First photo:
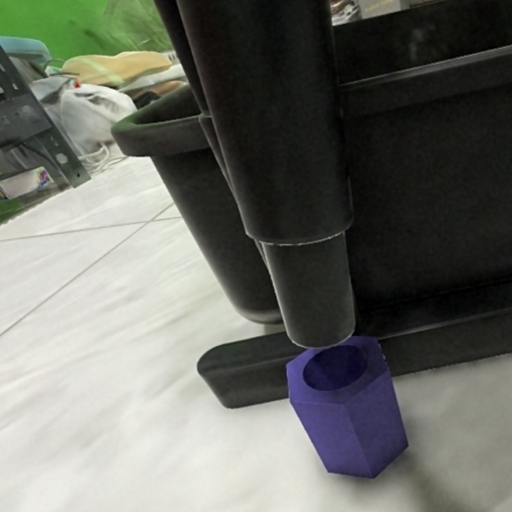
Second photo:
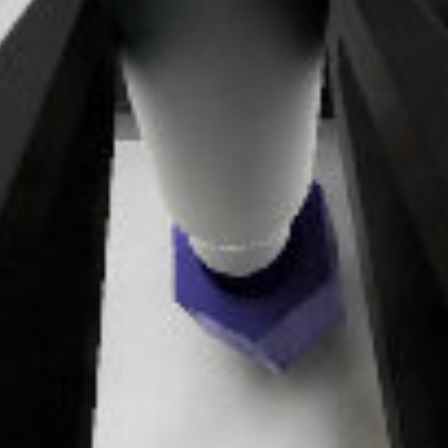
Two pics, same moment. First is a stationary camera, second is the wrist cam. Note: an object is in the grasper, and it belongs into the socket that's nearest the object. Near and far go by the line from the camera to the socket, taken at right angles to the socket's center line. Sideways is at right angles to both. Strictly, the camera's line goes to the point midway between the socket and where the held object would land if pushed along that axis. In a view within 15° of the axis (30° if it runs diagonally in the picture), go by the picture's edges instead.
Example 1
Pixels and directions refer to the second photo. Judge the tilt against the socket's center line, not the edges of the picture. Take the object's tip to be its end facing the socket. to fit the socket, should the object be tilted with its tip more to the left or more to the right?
right
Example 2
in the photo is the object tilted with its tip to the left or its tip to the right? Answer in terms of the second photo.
left
